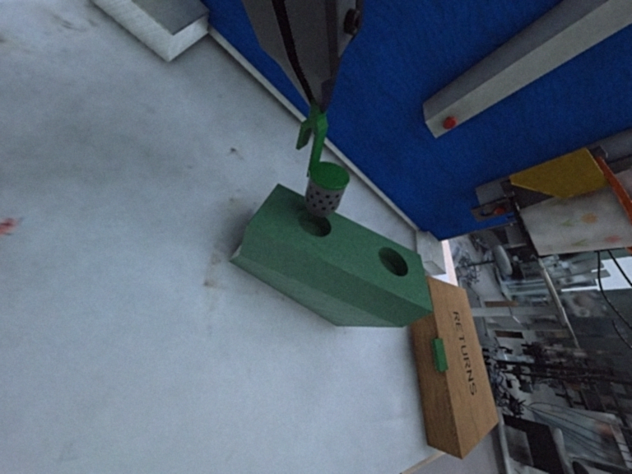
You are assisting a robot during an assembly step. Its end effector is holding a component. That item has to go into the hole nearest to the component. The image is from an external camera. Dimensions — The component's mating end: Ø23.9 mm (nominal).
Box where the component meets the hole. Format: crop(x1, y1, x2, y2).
crop(260, 30, 470, 240)
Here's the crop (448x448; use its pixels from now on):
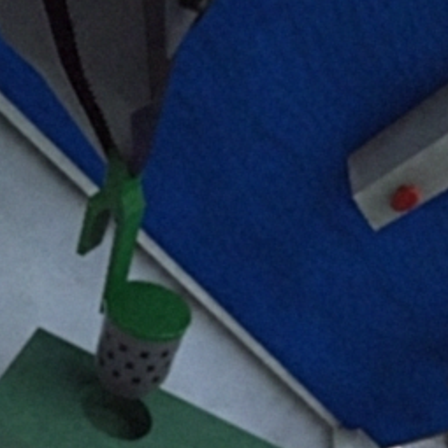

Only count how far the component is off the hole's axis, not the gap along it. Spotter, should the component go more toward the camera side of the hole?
Yes

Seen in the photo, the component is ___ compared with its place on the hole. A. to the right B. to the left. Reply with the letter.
B

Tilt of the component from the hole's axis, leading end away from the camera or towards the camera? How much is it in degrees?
9° away

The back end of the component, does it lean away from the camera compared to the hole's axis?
no

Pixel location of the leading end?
(128, 376)

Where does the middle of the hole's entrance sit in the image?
(117, 410)

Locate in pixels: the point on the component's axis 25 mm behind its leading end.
(146, 313)

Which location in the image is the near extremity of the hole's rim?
(104, 433)

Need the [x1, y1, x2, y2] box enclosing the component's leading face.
[96, 354, 159, 400]

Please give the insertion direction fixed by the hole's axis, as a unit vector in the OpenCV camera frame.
[-0.40, 0.63, 0.67]

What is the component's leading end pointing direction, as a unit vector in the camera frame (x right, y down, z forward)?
[-0.19, 0.60, 0.78]

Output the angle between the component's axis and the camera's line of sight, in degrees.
47

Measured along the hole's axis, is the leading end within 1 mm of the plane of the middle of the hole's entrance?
no

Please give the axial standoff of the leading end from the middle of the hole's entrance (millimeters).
10

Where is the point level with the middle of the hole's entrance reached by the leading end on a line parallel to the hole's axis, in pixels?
(116, 396)

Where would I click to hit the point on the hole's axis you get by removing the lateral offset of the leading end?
(129, 389)
